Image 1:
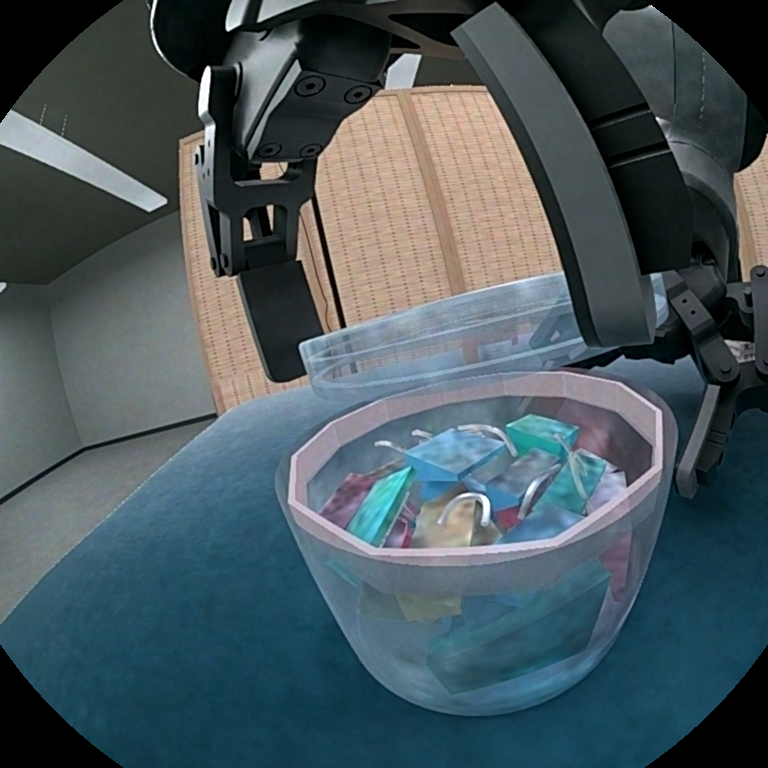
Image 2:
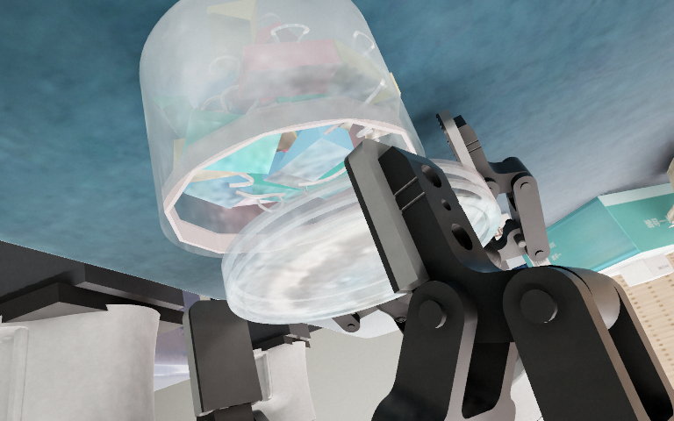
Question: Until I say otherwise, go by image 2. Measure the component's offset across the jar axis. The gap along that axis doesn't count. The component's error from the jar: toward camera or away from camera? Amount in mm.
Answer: Away from camera, 11 mm.
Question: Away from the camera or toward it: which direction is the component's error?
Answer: Away from the camera.
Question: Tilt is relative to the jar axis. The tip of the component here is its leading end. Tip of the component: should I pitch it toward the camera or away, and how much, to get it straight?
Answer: Toward, 4°
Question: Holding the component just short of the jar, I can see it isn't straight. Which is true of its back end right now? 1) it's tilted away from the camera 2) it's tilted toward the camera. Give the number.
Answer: 2
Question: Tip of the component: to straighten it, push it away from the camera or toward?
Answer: Toward
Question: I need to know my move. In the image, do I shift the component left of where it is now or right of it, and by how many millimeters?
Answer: Left of it, 16 mm
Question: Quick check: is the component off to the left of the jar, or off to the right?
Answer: It's off to the right.
